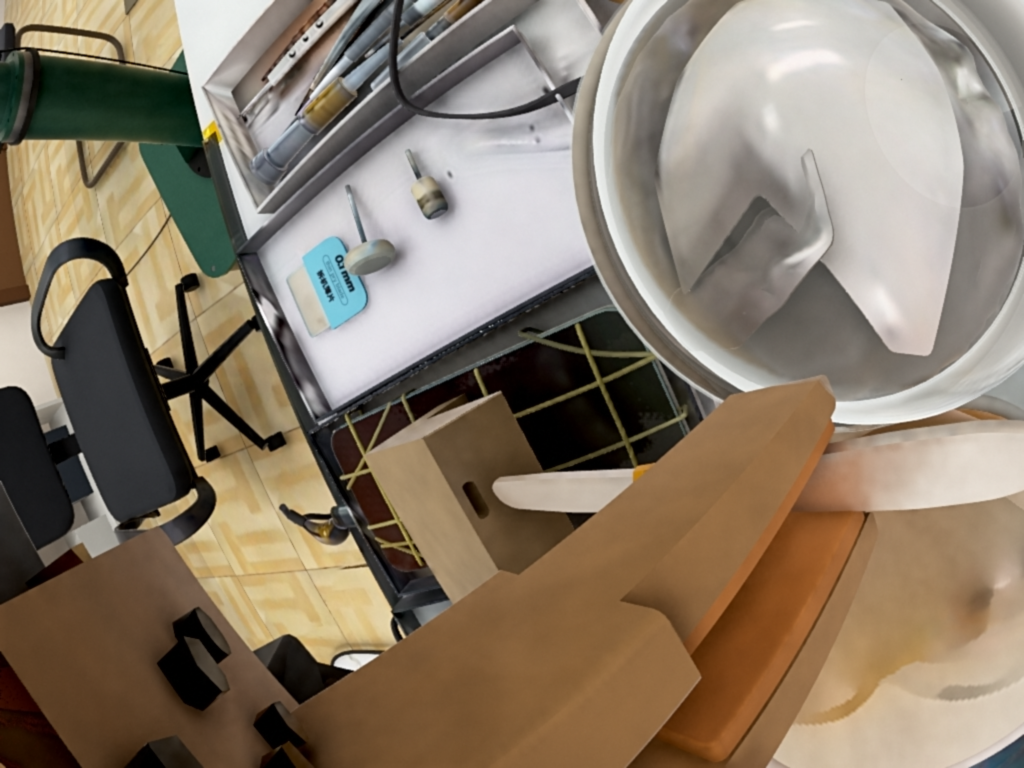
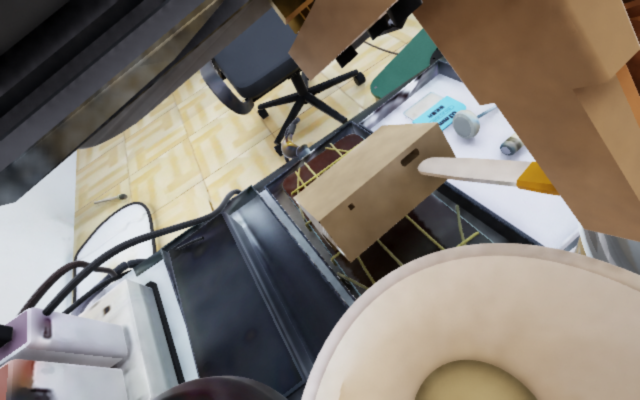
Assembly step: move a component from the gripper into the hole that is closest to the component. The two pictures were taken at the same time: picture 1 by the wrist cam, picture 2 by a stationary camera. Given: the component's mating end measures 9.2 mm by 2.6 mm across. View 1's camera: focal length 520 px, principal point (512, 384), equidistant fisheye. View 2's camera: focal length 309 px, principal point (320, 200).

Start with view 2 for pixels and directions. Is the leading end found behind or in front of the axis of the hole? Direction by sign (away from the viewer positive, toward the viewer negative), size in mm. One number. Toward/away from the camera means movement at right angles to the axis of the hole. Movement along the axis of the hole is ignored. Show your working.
View 2: leading end at (421, 165), hole at (410, 157)
View 1: leading end at (499, 492), hole at (476, 499)
Let g be the gap along the axis, d the offset away from view 2's camera, and s the offset downward in view 2
s ≈ 2.8 mm
In view 2 it looks 5.0 mm out along the axis: 0.54 g + 0.84 d - 0.01 s = 5.0
In view 1 it looks -1.6 mm across the axis (down is positive): -0.97 d + 0.24 s = -1.6
Solving: g = 5.7 mm, d = 2.3 mm
Answer: 2.3

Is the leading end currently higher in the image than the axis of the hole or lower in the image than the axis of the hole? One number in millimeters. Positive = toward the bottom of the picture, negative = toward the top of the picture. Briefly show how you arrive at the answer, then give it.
Leading end at (421, 165), hole at (410, 157)
Gap along the axis ≈ 5.7 mm
Pushed straight in, it lands at (413, 164)
Its miss has a component of 6.3 px toward the bottom of the picture
Scale that way ≈ 2.28 px/mm
Offset = 6.3 / 2.28 = 2.8 mm
Answer: 2.8

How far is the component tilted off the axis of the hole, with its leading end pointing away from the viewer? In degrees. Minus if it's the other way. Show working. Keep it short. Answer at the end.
If it were straight, the component would be seen about 35° from end-on
It's seen about 33° from end-on
Its back end leans 35 - 33 = 2° toward the viewer, so its leading end points away from the viewer
Answer: 2

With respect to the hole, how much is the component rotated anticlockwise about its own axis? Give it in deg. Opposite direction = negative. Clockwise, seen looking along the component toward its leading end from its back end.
9

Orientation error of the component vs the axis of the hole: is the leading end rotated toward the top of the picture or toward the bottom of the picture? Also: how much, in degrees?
3° down

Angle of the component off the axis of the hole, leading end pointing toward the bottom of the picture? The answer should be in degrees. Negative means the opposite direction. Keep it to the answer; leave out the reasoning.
3

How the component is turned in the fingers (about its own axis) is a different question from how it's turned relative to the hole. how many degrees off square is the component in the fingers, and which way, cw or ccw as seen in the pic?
5° ccw
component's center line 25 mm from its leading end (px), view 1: (557, 491)
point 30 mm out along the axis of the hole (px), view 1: (547, 497)
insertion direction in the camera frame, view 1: [-0.52, 0.20, 0.83]
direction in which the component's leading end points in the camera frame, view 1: [-0.47, 0.19, 0.86]
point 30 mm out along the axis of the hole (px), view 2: (457, 163)
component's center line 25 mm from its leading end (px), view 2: (461, 168)
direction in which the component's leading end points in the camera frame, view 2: [-0.26, -0.15, 0.95]
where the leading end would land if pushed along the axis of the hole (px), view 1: (487, 493)

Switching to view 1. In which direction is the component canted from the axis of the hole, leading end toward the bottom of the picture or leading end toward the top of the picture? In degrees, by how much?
1° up
